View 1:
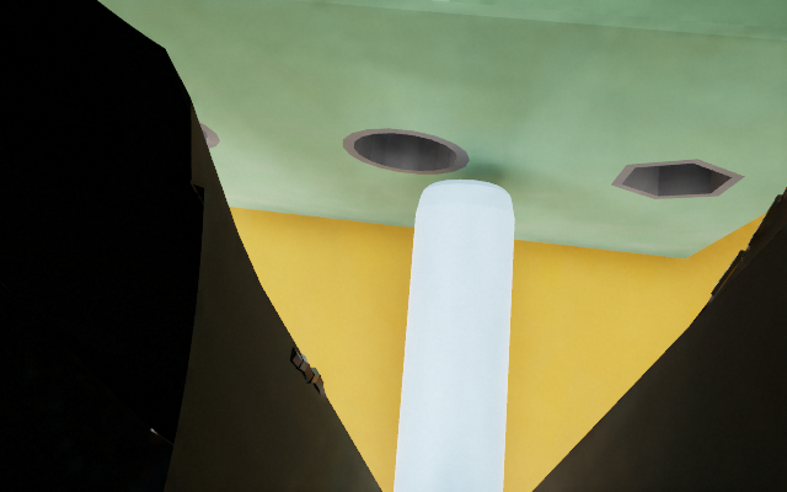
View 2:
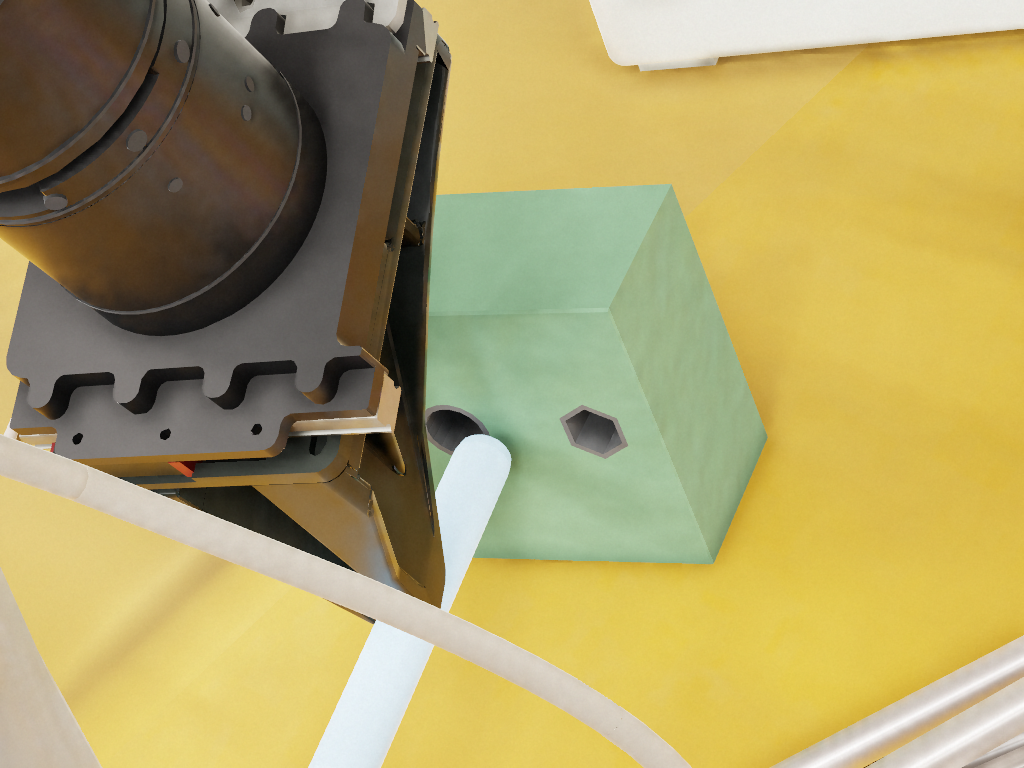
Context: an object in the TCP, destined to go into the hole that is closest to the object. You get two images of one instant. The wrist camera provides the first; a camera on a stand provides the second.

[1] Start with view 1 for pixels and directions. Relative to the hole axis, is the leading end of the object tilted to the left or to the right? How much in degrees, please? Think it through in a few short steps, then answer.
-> Leading end at (466, 191)
30 mm back along its center line: (452, 414)
If it were straight, that would be at (440, 413)
The difference has a component of 12.6 px to the right
At about 7.81 px/mm, that's 12.6 / 7.81 = 1.6 mm
Its rear end leans asin(1.6 / 30) = 3° that way, so its leading end points to the left
Answer: 3° left
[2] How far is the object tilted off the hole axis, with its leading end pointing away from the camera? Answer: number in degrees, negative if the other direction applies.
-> 0
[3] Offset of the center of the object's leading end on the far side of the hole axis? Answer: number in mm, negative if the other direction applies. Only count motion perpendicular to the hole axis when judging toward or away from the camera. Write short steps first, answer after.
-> View 1: leading end at (466, 191), hole at (405, 153)
View 2: leading end at (486, 450), hole at (455, 431)
Let g be the gap along the axis, d the offset away from view 1's camera, and s the offset to the right in view 1
s ≈ 9.0 mm
In view 1 it looks 4.0 mm out along the axis: 0.94 g + 0.34 d - 0.02 s = 4.0
In view 2 it looks 8.3 mm across the axis (right is positive): 0.61 d + 0.8 s = 8.3
Solving: g = 3.8 mm, d = 1.8 mm
Answer: 1.8
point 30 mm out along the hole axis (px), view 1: (374, 374)
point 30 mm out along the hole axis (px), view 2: (405, 524)
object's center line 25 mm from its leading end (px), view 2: (451, 529)
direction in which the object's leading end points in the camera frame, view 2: [0.30, -0.68, 0.67]
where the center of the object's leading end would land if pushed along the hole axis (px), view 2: (492, 439)
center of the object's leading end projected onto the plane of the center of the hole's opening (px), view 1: (469, 166)
